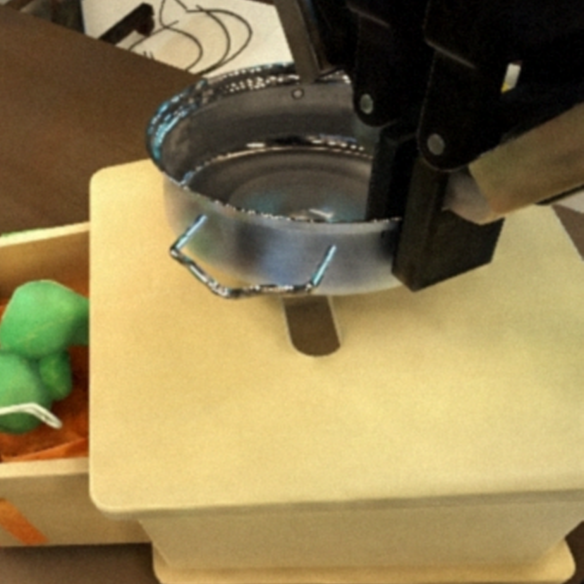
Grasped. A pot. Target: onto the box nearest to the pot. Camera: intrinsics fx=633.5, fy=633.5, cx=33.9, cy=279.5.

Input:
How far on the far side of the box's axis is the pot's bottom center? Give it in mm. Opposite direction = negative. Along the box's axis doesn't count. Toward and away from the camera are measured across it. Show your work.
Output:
Bottom at (305, 211), box at (306, 277)
Gap along the axis ≈ 20.4 mm
Pushed straight on, it lands at (305, 250)
Its miss has a component of 27.4 px away from the camera
Scale that way ≈ 2.35 px/mm
Offset = 27.4 / 2.35 = 11.7 mm
=> 11.7

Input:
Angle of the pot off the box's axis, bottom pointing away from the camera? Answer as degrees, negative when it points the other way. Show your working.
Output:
If it were straight, the pot would be seen about 41° from end-on
It's seen about 57° from end-on
Its tail end leans 57 - 41 = 16° away from the camera, so its bottom points toward the camera
=> -16

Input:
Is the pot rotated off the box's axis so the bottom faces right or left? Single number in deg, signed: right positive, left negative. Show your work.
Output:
Bottom at (305, 211)
30 mm back along its center line: (317, 125)
If it were straight, that would be at (305, 142)
The difference has a component of 12.5 px right
At about 3.78 px/mm, that's 12.5 / 3.78 = 3.3 mm
Its tail end leans asin(3.3 / 30) = 6° that way, so its bottom points left
=> -6

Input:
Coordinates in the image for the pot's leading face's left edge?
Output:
(171, 205)

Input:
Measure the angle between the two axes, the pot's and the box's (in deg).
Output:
17
